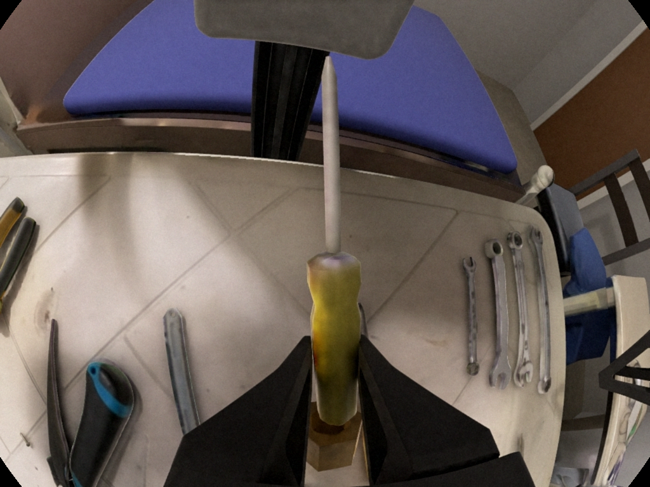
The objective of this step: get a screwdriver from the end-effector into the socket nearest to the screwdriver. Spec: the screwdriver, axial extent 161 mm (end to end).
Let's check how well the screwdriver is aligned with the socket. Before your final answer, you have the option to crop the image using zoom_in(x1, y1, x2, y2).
zoom_in(270, 300, 430, 460)
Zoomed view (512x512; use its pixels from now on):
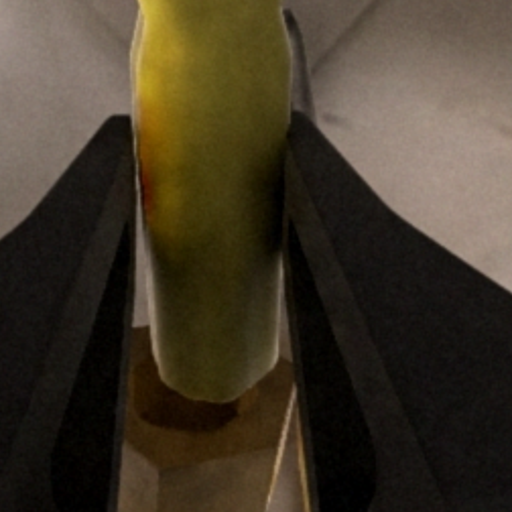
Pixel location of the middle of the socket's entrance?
(192, 386)
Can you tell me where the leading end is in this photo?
(215, 375)
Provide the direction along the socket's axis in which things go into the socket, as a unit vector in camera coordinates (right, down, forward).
[-0.04, 0.98, 0.21]
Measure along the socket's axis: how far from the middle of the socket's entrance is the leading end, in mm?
2.9 mm
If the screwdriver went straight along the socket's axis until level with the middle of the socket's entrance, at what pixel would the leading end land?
(214, 386)
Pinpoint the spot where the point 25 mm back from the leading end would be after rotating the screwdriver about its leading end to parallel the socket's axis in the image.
(226, 268)
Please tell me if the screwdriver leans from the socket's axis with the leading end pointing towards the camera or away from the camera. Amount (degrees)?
3 deg away
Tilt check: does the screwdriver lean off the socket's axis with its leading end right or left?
right
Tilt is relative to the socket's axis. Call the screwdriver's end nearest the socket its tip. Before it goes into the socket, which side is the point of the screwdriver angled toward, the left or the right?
It's angled toward the right.
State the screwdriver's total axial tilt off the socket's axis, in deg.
5
